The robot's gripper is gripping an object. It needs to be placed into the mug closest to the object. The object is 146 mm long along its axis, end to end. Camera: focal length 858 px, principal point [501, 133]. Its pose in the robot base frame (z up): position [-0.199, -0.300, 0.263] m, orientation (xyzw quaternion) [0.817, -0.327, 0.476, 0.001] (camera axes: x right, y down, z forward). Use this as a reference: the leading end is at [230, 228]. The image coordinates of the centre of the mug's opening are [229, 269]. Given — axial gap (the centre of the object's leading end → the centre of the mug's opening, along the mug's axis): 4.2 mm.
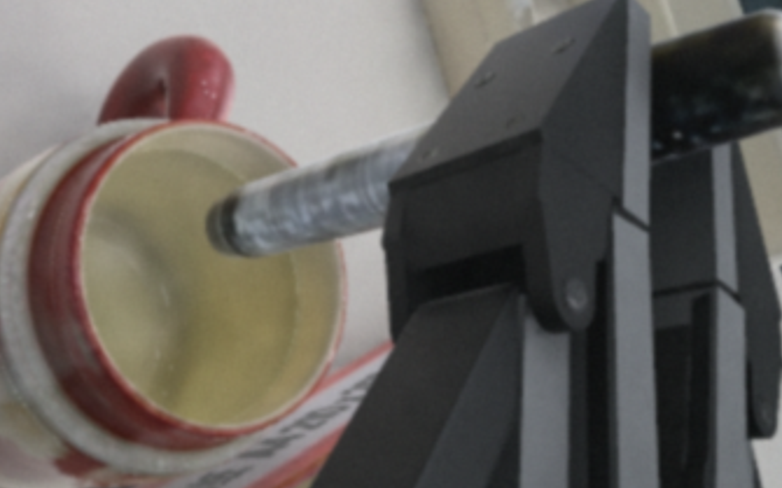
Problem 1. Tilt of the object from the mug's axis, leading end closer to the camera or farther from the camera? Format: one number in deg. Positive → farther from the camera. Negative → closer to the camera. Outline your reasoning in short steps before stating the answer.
If it were straight, the object would be seen about 38° from end-on
It's seen about 33° from end-on
Its back end leans 38 - 33 = 5° closer to the camera, so its leading end points farther from the camera
Answer: +5
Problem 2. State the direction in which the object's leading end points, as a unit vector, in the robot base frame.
[0.12, 0.02, -0.99]
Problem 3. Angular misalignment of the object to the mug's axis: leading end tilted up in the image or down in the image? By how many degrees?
4° up
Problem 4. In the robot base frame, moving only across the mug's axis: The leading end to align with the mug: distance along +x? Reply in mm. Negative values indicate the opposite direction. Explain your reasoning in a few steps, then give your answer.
Move down in the image ≈ 9.3 mm, along [-0.38, -0.92, 0.00]
Move farther from the camera ≈ -1.4 mm, along [0.92, -0.38, 0.00]
x: 9.3 × -0.38 + -1.4 × 0.92 = -4.8 mm
Answer: -4.8
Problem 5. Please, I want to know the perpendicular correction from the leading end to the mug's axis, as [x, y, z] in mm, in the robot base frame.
[-4.9, -8.0, 0.0]
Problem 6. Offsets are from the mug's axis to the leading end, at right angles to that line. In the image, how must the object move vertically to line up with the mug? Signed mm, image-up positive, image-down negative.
-9.3 mm
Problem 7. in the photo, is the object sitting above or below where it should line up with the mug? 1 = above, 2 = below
1
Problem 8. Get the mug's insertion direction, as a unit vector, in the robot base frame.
[0.00, 0.00, -1.00]
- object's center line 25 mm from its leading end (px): [291, 210]
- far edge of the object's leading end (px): [256, 218]
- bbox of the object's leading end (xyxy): [202, 197, 258, 258]
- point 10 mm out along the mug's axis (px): [254, 259]
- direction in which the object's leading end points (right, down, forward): [-0.74, 0.23, 0.63]
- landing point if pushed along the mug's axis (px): [220, 232]
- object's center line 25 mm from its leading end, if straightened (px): [296, 200]
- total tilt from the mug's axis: 7°
